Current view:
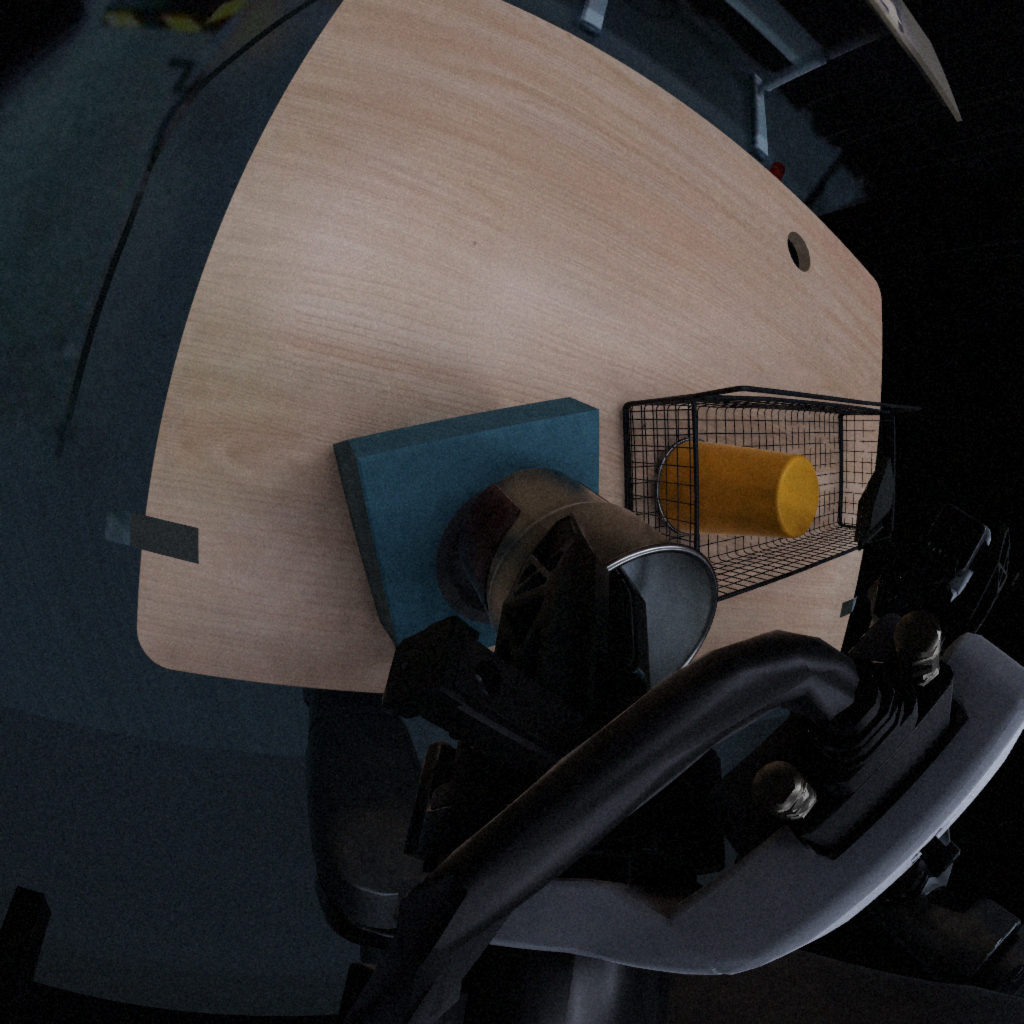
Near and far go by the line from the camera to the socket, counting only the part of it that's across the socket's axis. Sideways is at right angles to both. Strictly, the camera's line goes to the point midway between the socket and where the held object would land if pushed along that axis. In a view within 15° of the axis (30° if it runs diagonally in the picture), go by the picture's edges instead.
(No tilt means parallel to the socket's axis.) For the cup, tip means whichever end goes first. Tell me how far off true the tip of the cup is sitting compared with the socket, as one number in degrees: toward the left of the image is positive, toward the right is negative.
-2°
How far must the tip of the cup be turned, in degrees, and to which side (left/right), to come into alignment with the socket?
2 degrees, left
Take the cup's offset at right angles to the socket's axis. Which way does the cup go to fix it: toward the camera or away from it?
Away from the camera, 20.5 mm.
